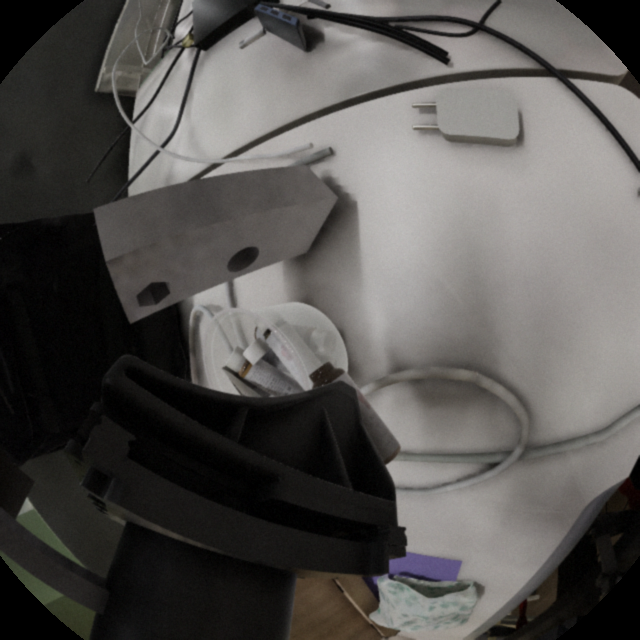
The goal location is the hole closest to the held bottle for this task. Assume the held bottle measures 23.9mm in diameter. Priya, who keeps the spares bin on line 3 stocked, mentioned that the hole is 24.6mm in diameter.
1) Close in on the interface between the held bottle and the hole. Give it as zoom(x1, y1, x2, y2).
zoom(190, 240, 480, 530)
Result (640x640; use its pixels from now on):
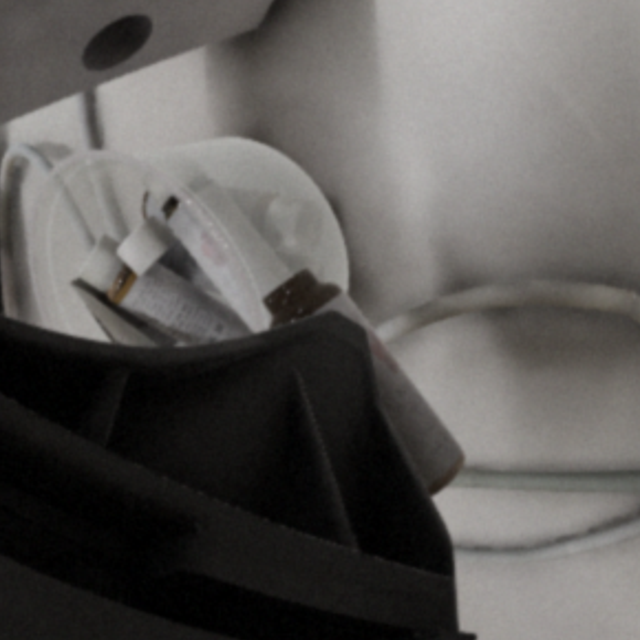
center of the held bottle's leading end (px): (285, 284)
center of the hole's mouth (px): (117, 43)
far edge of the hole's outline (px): (128, 58)
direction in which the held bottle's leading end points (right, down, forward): [-0.59, -0.79, 0.20]
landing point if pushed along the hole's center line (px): (120, 46)
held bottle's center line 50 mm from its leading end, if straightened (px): (390, 427)
